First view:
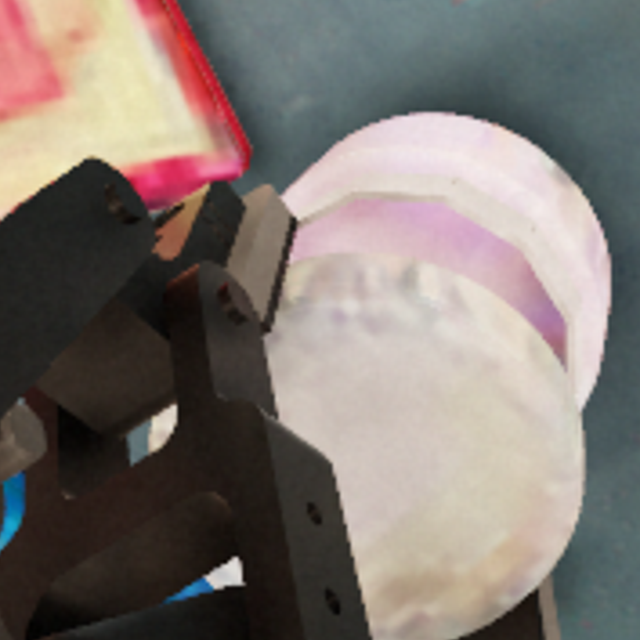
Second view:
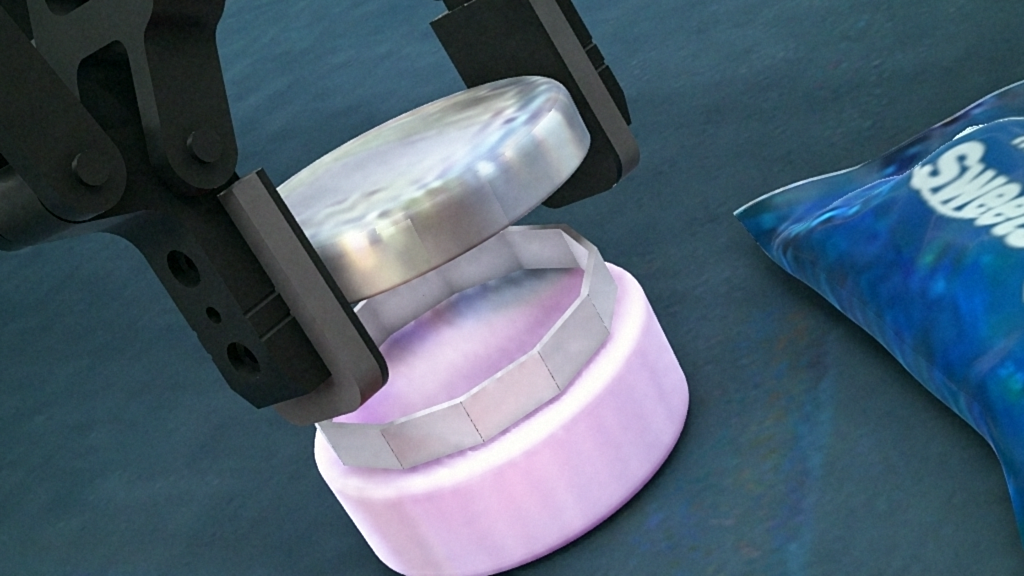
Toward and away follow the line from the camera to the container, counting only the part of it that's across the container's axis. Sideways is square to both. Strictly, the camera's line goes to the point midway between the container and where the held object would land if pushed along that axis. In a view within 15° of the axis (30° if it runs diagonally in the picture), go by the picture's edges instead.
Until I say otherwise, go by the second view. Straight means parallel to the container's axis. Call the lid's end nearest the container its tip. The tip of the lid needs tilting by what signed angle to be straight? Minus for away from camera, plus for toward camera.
-8°
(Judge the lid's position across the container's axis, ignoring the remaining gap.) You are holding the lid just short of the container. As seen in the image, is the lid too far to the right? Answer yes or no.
Yes
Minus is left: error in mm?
4.2 mm
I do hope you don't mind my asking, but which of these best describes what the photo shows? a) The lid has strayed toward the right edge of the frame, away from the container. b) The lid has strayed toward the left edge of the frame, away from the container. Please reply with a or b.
a
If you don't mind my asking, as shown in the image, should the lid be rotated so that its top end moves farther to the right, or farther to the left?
Its top end should move 2° farther to the left.
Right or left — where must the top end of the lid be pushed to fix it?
It must be pushed to the left.
